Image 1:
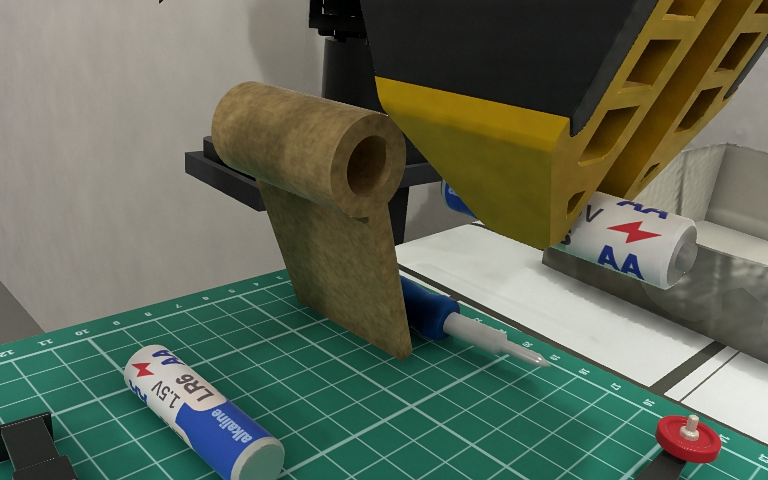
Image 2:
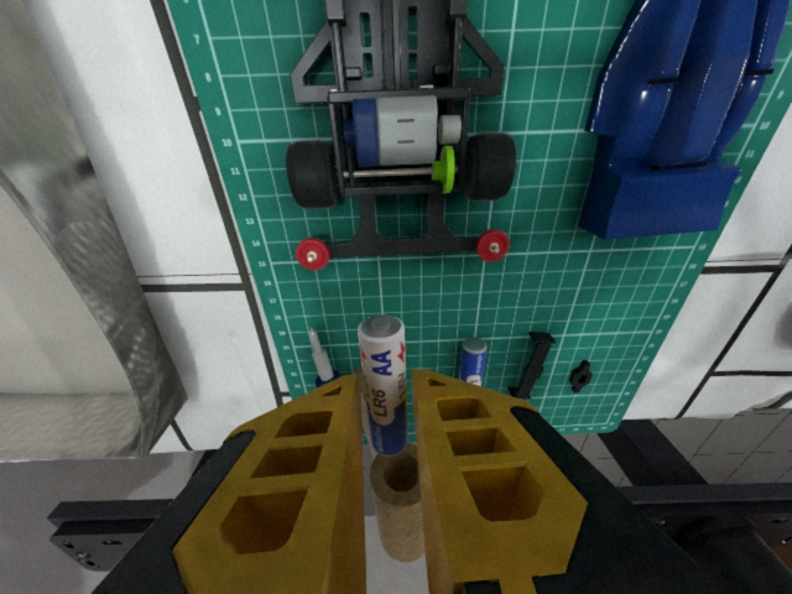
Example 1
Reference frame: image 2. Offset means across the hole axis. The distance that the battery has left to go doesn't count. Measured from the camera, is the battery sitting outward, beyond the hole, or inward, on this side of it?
Inward

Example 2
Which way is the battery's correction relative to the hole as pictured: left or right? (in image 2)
Right
